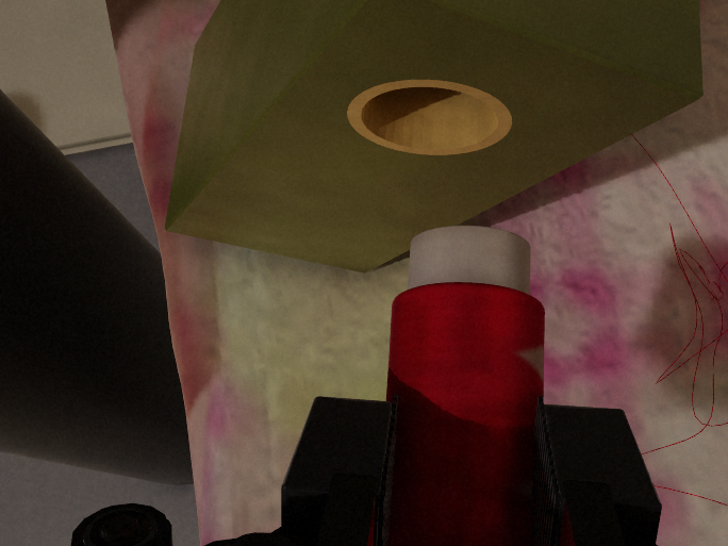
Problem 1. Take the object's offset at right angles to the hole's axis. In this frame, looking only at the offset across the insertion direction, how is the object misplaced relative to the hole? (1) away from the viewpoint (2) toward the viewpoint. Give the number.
2
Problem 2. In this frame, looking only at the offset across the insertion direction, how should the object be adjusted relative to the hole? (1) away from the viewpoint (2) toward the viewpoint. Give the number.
1
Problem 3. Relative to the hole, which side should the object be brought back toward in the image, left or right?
Left
